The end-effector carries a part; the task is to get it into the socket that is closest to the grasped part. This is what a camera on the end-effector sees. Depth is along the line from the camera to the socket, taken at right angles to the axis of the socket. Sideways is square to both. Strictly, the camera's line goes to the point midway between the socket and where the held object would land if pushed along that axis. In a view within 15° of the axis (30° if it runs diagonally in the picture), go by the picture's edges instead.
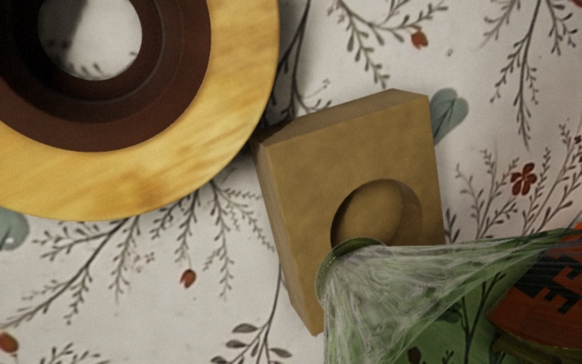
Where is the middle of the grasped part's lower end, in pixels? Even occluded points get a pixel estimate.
[354, 277]

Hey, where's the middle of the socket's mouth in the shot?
[378, 228]

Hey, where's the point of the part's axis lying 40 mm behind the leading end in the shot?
[421, 344]

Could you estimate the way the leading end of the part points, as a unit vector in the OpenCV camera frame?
[-0.33, -0.27, 0.91]

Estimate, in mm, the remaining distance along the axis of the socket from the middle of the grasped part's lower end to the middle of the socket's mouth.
5.3 mm

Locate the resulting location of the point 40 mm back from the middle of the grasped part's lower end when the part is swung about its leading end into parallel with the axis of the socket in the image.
[422, 345]

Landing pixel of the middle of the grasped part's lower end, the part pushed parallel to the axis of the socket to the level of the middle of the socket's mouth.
[348, 270]

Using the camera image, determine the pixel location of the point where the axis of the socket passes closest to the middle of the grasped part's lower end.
[385, 234]
